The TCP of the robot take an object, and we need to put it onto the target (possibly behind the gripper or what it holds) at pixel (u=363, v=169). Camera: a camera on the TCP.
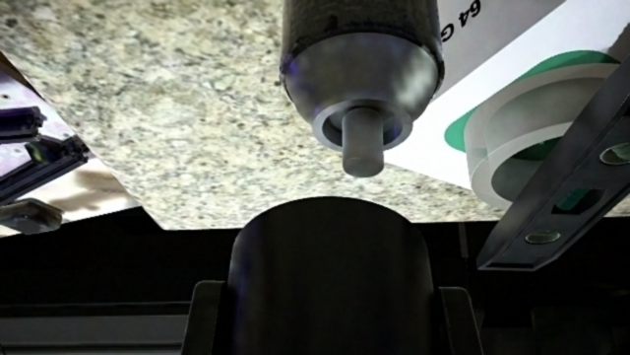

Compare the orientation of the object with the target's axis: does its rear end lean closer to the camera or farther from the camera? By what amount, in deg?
16° closer

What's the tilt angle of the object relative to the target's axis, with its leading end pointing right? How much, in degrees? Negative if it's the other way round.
-1
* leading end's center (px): (329, 261)
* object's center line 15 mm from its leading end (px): (329, 310)
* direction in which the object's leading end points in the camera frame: [0.02, -0.71, 0.70]
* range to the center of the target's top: 16.5 cm
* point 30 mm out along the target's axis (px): (365, 270)
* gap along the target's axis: 27.5 mm
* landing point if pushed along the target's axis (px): (330, 169)
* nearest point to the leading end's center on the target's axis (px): (365, 261)
